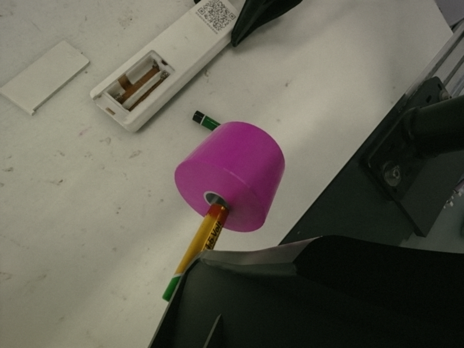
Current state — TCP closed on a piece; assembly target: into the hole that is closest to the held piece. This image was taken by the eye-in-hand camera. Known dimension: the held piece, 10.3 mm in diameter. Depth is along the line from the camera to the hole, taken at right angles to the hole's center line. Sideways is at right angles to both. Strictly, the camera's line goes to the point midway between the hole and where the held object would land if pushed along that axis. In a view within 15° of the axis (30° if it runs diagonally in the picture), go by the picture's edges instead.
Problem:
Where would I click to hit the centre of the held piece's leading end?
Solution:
(220,208)

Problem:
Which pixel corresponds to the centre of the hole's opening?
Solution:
(216,201)

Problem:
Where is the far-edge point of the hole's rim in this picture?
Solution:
(213,206)

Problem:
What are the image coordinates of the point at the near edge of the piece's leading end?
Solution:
(223,204)

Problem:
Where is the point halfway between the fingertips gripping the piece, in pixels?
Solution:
(216,253)

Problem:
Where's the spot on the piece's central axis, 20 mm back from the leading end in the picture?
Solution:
(202,245)

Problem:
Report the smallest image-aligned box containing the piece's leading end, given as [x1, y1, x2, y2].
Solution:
[211, 202, 229, 214]

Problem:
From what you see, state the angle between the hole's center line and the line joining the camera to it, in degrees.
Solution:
61°

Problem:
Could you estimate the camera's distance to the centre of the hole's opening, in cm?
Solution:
9.2 cm

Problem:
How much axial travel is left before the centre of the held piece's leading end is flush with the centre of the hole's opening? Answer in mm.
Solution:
1.2 mm

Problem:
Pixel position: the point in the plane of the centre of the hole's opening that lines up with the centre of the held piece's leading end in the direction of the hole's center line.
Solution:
(221,206)

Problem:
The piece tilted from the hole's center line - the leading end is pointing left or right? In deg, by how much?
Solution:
left, 5°

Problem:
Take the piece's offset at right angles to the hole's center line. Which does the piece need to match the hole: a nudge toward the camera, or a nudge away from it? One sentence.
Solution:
It needs a nudge toward the camera.

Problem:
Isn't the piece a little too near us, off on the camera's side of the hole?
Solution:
No
